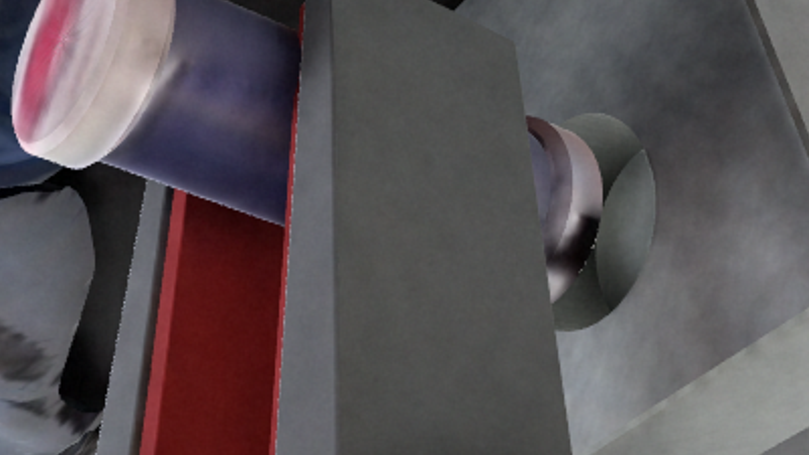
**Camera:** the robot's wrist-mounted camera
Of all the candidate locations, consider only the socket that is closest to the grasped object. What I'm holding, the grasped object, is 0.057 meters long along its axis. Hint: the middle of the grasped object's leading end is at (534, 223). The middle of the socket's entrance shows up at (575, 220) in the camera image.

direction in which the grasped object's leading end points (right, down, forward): [0.81, 0.32, 0.49]
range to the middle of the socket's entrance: 18.1 cm
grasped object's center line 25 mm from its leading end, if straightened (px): (341, 189)
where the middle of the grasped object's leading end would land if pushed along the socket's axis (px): (621, 238)
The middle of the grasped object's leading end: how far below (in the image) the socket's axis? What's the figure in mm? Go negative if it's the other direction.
+1.1
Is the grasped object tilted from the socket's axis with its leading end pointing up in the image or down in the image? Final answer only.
down
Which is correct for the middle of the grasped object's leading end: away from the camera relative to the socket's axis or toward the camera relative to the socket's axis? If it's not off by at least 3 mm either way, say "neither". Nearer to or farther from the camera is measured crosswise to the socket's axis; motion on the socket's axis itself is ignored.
toward
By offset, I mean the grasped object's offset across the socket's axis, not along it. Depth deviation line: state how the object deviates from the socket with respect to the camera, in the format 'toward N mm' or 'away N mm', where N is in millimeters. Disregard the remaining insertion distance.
toward 8.3 mm
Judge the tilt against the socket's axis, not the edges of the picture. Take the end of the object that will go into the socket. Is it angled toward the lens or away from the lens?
Away from the lens
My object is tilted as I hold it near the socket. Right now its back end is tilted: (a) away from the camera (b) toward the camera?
b
